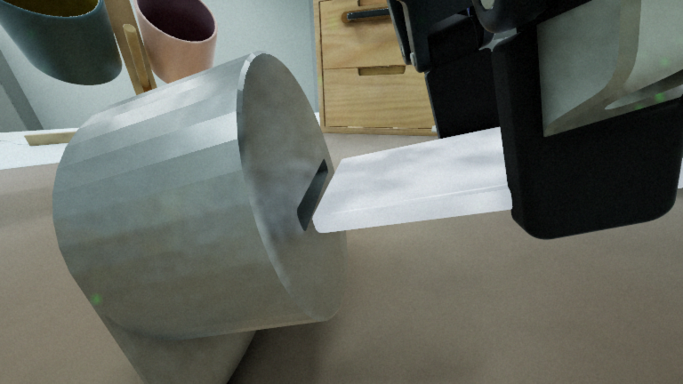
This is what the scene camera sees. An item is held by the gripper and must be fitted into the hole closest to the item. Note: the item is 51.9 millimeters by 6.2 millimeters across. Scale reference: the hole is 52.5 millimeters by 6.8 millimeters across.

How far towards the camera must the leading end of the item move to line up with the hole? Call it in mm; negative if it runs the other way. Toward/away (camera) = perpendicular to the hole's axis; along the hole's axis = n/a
+0.5
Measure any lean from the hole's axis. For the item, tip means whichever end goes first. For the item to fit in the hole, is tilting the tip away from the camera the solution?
No
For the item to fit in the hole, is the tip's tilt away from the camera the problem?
Yes
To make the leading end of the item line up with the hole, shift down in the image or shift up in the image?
up
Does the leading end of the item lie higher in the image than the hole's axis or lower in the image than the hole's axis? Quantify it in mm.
1.9 mm lower
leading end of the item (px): [331, 186]
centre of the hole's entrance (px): [317, 184]
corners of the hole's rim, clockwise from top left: [324, 157], [328, 171], [304, 234], [295, 211]
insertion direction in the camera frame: [-0.96, 0.22, 0.17]
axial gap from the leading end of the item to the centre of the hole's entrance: 4.8 mm
